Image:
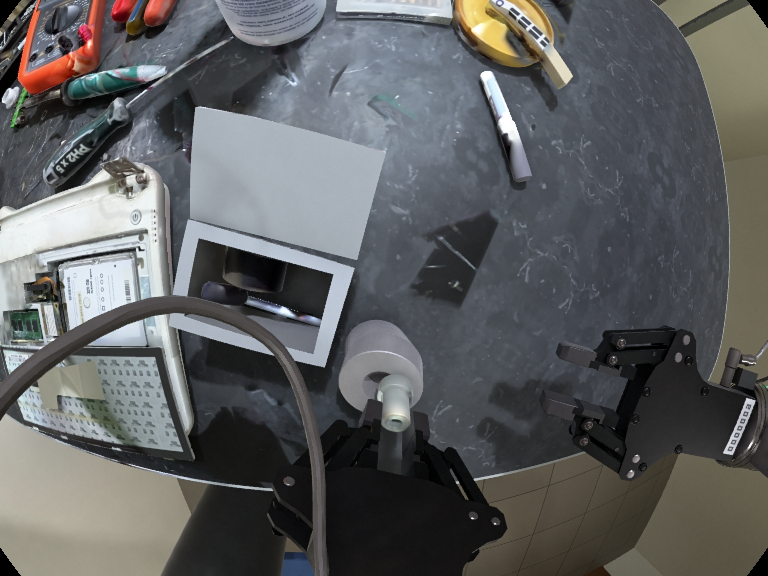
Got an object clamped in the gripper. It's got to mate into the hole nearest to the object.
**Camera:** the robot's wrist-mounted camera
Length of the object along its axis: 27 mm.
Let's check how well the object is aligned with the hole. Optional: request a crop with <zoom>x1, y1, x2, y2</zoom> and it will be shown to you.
<zoom>320, 330, 440, 450</zoom>
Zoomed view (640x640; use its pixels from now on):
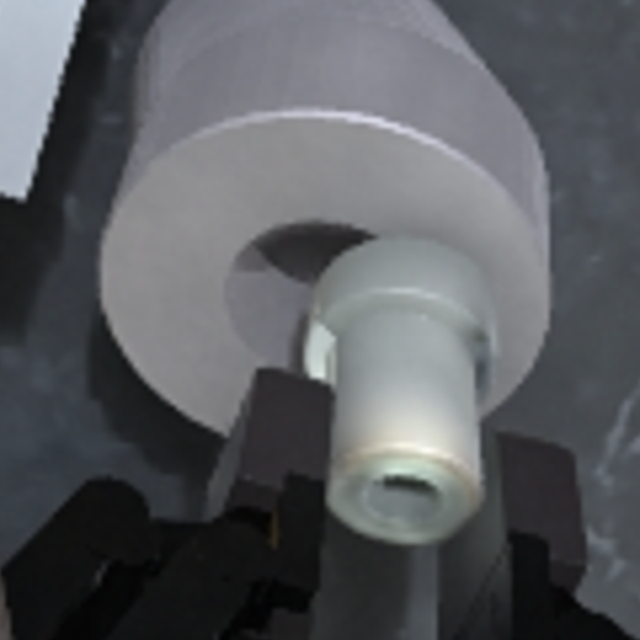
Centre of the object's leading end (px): (405, 308)
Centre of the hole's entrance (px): (321, 302)
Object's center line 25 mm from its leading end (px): (387, 473)
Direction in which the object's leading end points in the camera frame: [0.10, -0.38, 0.92]
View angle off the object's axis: 40.6°
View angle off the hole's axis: 39.8°
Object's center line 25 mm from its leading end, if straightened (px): (391, 471)
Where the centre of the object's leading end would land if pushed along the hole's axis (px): (405, 307)
